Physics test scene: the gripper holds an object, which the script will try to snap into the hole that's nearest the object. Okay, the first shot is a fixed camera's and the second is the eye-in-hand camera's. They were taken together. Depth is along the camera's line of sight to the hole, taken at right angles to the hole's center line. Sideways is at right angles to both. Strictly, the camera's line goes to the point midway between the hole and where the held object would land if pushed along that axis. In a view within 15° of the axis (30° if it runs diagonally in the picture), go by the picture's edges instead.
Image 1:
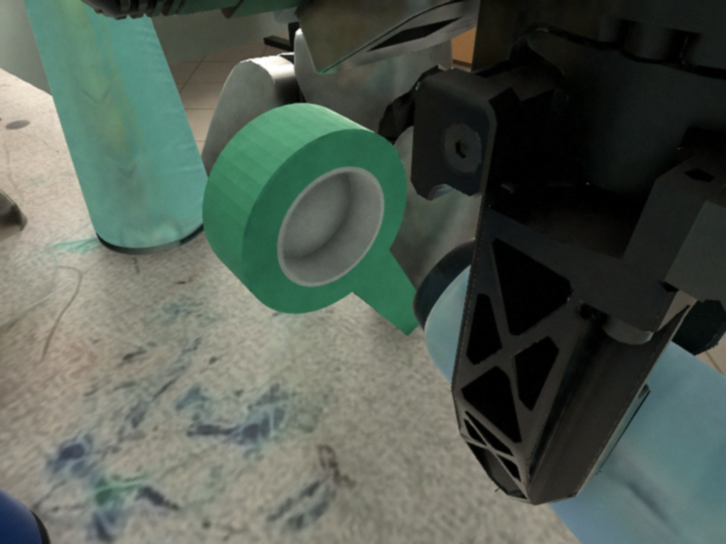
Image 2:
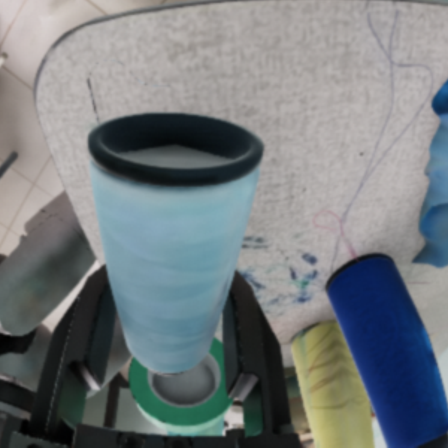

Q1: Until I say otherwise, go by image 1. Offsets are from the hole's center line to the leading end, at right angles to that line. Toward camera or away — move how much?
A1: 2.1 mm toward the camera.
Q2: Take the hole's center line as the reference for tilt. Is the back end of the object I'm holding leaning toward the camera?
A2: No.
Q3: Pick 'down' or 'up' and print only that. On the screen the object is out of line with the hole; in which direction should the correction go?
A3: down
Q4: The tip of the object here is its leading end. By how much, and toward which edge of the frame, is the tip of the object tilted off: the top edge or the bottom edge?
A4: 7° toward the top edge
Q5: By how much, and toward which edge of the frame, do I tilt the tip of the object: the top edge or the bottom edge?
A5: 7° toward the bottom edge
